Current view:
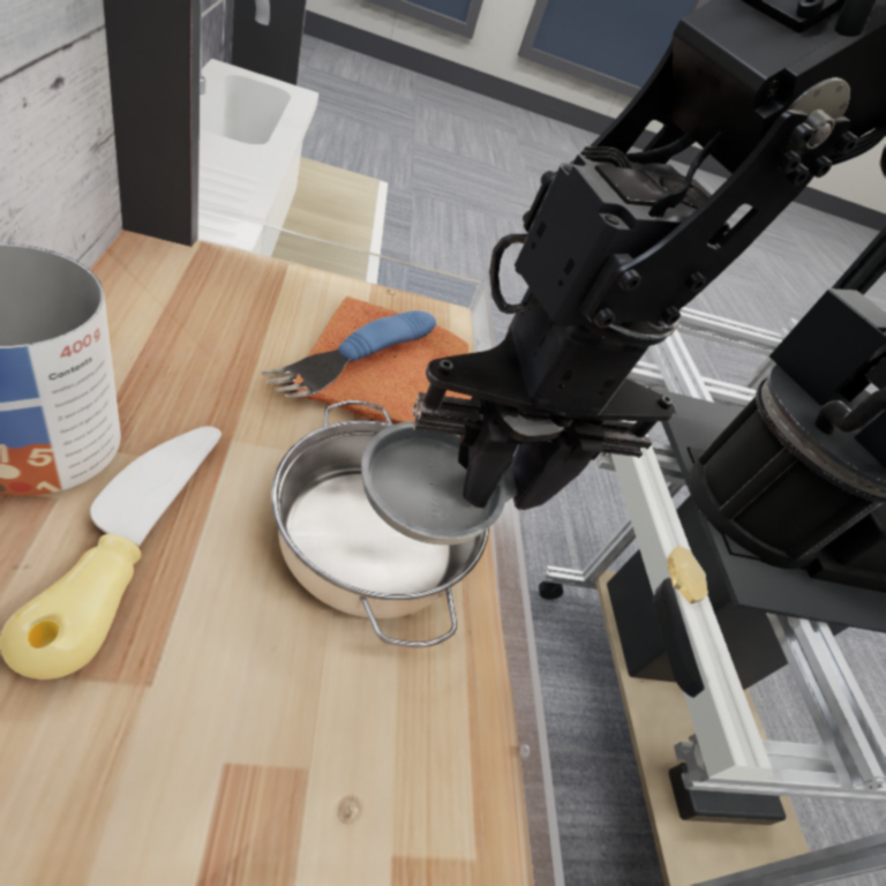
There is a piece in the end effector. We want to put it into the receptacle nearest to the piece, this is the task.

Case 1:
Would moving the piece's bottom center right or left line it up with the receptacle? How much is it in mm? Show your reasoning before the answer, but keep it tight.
Bottom at (430, 486), receptacle at (386, 498)
Gap along the axis ≈ 11.1 mm
Pushed straight in, it lands at (423, 502)
Its miss has a component of 36.5 px right
Scale that way ≈ 2.25 px/mm
Offset = 36.5 / 2.25 = 16.2 mm
=> Left, 16.2 mm
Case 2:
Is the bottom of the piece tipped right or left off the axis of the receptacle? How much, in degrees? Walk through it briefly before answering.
Bottom at (430, 486)
10 mm back along its center line: (437, 472)
If it were straight, that would be at (437, 472)
The difference has a component of 0.1 px left
At about 2.35 px/mm, that's 0.1 / 2.35 = 0.0 mm
Its top leans asin(0.0 / 10) = 0° that way
=> 0°
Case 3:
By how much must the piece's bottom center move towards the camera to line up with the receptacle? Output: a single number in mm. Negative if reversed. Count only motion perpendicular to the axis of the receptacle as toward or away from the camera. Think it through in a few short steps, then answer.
Bottom at (430, 486), receptacle at (386, 498)
Gap along the axis ≈ 11.1 mm
Pushed straight in, it lands at (423, 502)
Its miss has a component of 10.9 px farther from the camera
Scale that way ≈ 1.72 px/mm
Offset = 10.9 / 1.72 = 6.3 mm
=> 6.3
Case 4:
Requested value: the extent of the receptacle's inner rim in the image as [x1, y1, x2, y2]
[277, 423, 484, 593]
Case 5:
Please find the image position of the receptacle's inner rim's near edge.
(347, 583)
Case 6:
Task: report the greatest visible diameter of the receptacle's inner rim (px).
213 px
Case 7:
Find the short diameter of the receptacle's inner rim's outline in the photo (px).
164 px
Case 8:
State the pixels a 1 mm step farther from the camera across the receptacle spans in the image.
1.7
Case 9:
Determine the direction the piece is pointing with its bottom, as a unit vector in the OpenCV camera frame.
[-0.29, 0.67, 0.68]
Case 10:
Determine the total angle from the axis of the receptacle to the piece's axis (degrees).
0°
